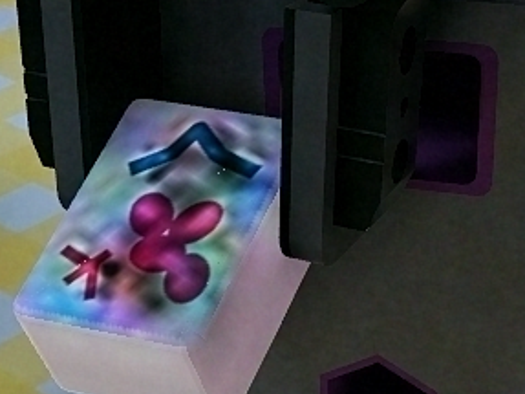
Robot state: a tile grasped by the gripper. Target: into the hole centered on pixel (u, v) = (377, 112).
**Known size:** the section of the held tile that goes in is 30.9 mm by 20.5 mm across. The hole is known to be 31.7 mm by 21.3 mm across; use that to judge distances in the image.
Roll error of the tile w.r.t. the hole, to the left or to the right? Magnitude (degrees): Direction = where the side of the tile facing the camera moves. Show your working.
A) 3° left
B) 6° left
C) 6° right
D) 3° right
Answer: Across its leading end, its midline runs from (152, 138) to (326, 166)
Matched to the hole, that would run from (151, 135) to (327, 170)
So it's rolled about 3° to the left
=> A

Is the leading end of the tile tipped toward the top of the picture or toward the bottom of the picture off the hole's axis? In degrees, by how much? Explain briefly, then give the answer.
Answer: Leading end at (237, 152)
30 mm back along its center line: (153, 301)
If it were straight, that would be at (165, 245)
The difference has a component of 68.6 px toward the bottom of the picture
At about 6.14 px/mm, that's 68.6 / 6.14 = 11.2 mm
Its tail end leans asin(11.2 / 30) = 22° that way, so its leading end points toward the top of the picture
=> 22° up

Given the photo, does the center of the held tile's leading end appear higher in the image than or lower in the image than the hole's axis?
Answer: Lower

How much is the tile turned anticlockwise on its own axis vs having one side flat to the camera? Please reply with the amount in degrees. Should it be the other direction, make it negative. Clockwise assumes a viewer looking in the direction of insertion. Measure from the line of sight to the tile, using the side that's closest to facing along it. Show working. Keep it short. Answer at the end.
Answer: Across its leading end, its midline runs from (152, 138) to (326, 166)
Square to the camera, that would run from (150, 101) to (321, 202)
So it's rolled about 34° anticlockwise
=> +34

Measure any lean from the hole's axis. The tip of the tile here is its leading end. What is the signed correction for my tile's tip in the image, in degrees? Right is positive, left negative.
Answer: -7°

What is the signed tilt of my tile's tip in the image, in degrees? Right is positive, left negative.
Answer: 7°

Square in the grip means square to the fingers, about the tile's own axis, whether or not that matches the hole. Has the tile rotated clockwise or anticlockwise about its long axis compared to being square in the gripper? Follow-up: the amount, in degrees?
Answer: 3° anticlockwise

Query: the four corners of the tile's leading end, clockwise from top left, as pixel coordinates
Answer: (133, 91), (312, 118), (338, 212), (170, 182)

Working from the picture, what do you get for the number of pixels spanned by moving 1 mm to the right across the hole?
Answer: 6.3

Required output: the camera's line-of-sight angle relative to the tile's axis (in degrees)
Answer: 55

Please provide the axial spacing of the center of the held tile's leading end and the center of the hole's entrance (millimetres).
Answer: 9.3

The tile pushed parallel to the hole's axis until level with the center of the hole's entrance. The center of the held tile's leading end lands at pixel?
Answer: (256, 127)
